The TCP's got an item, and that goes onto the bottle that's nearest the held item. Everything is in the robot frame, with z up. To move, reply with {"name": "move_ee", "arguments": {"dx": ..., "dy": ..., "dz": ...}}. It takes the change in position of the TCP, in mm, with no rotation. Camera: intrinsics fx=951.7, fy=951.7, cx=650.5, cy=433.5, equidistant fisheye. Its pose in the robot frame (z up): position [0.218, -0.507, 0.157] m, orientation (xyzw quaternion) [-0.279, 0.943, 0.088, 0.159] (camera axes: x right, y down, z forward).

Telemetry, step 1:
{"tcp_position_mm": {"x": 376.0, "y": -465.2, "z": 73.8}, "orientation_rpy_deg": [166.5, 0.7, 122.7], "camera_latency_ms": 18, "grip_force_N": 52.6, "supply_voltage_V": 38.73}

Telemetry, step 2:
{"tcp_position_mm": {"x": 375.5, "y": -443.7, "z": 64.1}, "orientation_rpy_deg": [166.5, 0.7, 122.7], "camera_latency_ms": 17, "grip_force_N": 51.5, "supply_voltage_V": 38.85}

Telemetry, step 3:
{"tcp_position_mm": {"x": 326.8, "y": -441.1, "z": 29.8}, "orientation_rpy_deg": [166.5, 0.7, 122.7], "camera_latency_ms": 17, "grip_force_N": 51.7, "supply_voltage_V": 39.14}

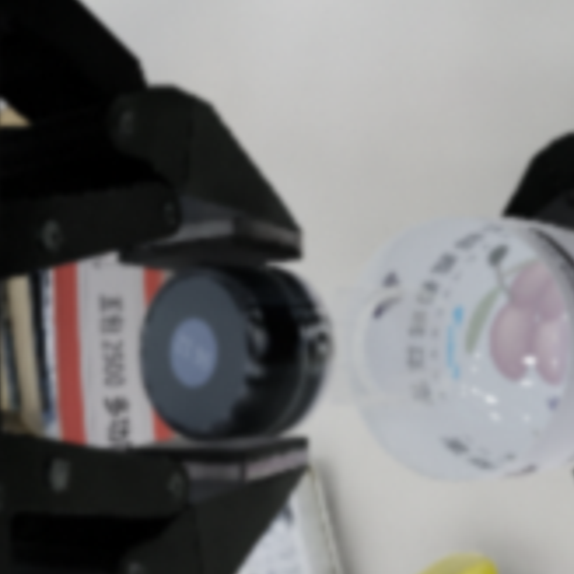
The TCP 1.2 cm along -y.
{"name": "move_ee", "arguments": {"dx": 0.0, "dy": -12.0, "dz": 0.0}}

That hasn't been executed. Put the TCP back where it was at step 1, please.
{"name": "move_ee", "arguments": {"dx": 49.2, "dy": -24.1, "dz": 44.0}}

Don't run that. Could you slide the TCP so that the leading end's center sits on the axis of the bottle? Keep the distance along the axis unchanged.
{"name": "move_ee", "arguments": {"dx": -1.0, "dy": -1.6, "dz": 0.0}}
